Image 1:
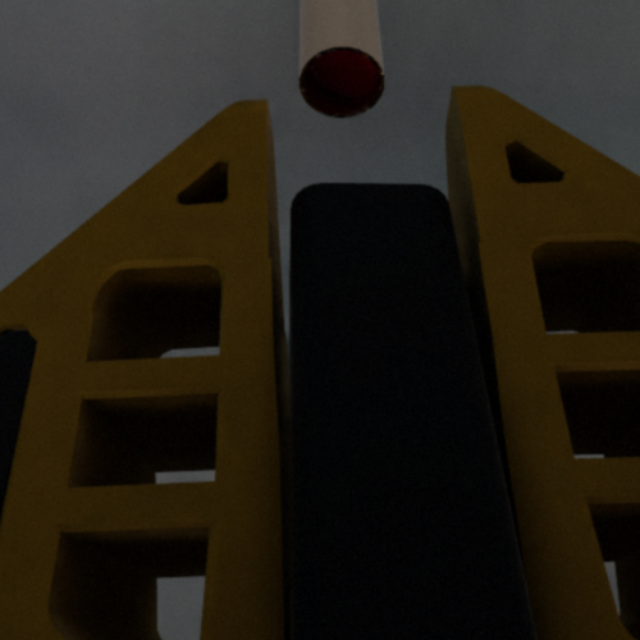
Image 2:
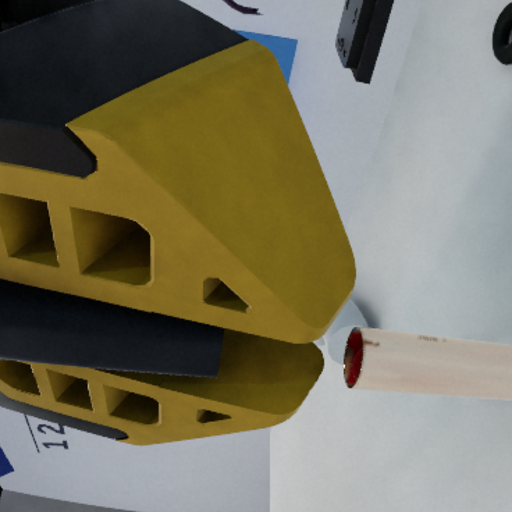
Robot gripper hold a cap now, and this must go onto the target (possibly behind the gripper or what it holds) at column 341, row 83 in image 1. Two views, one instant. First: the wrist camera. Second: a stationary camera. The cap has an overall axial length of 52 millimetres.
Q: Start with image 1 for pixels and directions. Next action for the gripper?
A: Swing the cap's tail end 2° away from the camera, pivoting on its leading end. Move the cap 1.7 mm left and 6.1 mm toward the camera. Then guide it straight on.
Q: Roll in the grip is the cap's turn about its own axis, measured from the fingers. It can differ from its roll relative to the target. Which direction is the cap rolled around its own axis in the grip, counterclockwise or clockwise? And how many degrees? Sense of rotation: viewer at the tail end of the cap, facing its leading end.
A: clockwise, 4°
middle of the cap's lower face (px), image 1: (367, 247)
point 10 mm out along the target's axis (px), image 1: (344, 138)
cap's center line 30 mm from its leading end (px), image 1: (392, 508)
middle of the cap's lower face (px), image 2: (221, 318)
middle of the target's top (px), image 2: (352, 357)
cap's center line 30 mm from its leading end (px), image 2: (28, 303)
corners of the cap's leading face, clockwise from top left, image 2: (227, 248), (224, 331), (215, 384), (218, 308)
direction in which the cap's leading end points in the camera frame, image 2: [0.99, 0.08, 0.11]
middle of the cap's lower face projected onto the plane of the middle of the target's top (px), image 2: (345, 332)
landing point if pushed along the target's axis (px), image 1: (360, 128)
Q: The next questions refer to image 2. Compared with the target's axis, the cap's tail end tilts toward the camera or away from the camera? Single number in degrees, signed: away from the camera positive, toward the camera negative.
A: -1
